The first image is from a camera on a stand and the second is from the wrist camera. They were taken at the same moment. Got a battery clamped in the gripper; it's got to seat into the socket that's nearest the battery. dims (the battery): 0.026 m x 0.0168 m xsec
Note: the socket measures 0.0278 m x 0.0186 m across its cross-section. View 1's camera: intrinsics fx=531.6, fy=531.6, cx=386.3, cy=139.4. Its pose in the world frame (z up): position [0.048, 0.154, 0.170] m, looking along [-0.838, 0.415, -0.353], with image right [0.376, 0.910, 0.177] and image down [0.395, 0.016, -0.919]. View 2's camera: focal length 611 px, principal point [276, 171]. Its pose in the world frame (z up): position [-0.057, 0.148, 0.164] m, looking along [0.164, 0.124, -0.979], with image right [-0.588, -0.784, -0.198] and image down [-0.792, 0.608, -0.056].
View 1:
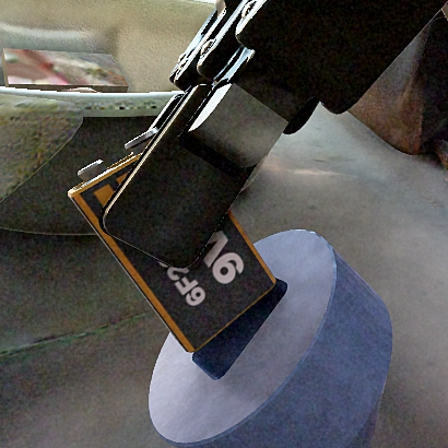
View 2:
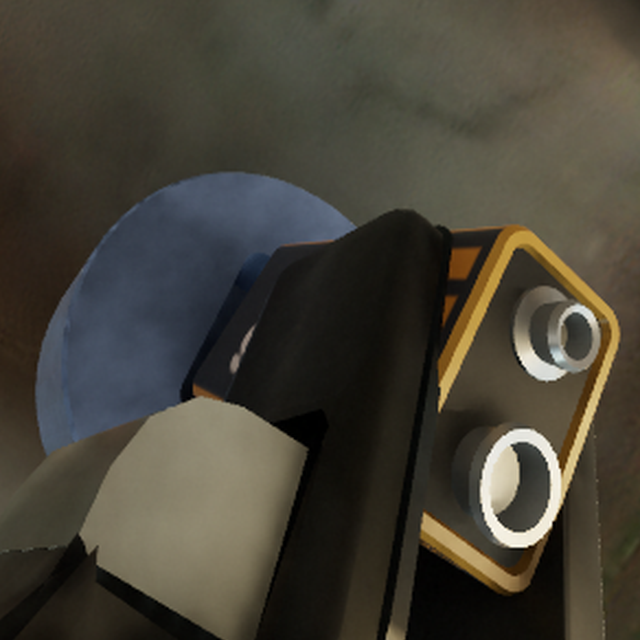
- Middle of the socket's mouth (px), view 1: [239, 321]
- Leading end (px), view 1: [227, 310]
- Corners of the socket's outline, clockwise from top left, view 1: [258, 269], [291, 285], [217, 384], [188, 357]
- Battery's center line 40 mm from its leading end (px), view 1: [135, 179]
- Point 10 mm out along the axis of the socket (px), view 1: [213, 300]
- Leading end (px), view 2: [278, 342]
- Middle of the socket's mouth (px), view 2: [266, 349]
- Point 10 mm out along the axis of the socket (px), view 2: [296, 337]
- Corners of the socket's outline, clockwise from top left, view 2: [252, 244], [342, 304], [281, 469], [171, 405]
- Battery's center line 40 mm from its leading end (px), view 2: [476, 389]
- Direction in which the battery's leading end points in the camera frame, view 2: [-0.44, 0.14, 0.89]
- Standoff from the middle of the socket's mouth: 5.2 mm
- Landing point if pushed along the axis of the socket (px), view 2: [262, 348]
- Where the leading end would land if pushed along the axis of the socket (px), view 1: [241, 321]
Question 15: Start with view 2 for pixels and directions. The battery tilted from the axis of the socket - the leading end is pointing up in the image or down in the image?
Up
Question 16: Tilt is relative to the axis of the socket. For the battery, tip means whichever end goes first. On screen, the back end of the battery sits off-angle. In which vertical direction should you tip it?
Up
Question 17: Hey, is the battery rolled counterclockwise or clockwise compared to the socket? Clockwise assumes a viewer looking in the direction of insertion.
Clockwise
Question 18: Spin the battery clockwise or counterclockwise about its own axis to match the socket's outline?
Counterclockwise
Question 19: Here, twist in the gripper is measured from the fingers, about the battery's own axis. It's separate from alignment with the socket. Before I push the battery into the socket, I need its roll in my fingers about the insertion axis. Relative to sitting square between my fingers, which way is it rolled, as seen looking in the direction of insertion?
Counterclockwise
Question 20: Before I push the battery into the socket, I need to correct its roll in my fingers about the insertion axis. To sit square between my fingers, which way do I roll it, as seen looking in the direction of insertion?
Clockwise
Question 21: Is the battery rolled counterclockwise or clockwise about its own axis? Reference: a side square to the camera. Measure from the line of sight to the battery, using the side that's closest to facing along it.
Clockwise
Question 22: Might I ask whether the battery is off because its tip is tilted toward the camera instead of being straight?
No
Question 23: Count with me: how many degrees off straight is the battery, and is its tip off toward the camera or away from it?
6 degrees, away from the camera.
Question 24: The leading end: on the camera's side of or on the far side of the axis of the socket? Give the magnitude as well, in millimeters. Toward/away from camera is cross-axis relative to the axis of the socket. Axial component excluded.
Camera's side, 0.4 mm
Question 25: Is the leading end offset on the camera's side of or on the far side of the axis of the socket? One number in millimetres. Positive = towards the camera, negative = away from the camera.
0.4
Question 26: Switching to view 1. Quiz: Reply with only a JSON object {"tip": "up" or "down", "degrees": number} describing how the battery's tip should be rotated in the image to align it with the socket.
{"tip": "up", "degrees": 14}
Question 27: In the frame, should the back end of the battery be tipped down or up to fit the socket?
down
